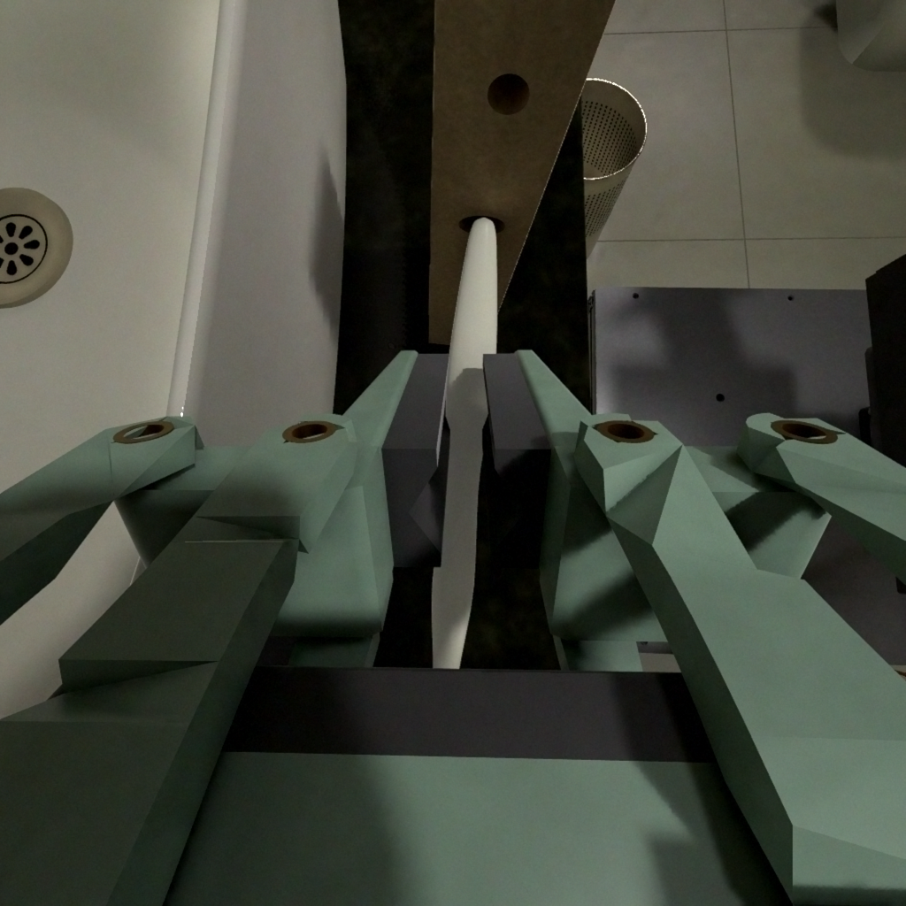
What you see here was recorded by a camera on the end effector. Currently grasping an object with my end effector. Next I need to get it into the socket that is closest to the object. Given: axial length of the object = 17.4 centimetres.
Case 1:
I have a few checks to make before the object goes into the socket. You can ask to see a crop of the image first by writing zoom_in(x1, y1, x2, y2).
zoom_in(370, 110, 630, 370)
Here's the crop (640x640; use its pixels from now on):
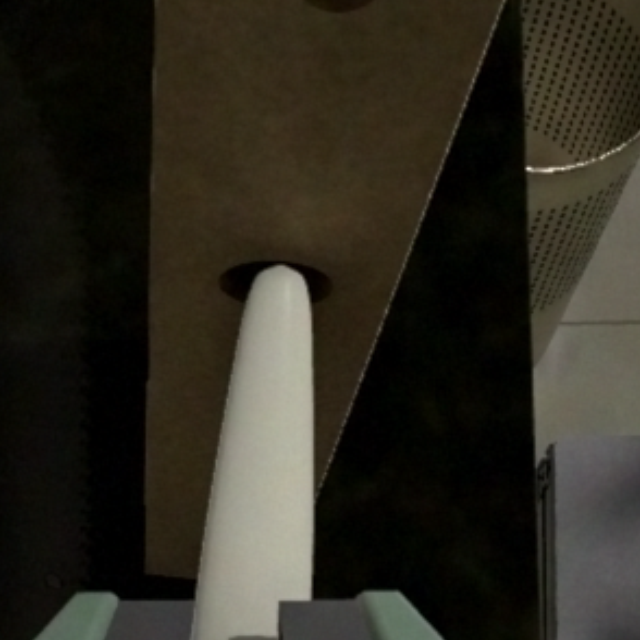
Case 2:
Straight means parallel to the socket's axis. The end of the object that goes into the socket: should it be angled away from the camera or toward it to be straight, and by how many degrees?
Toward the camera, 4°
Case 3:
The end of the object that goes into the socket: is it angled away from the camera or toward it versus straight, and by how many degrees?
Away from the camera, 4°
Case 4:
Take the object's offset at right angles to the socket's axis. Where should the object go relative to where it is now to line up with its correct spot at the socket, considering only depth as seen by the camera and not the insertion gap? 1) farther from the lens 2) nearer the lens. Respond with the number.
1
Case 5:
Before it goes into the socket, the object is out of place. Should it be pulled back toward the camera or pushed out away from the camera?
Pushed out
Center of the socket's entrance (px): (275, 285)
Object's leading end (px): (281, 268)
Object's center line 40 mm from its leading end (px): (254, 585)
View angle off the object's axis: 49°
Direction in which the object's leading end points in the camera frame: [0.09, -0.98, 0.20]
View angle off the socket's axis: 54°
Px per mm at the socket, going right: 8.2
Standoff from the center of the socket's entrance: 2.0 mm
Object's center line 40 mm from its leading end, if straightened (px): (253, 596)
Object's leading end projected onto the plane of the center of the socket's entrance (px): (282, 253)
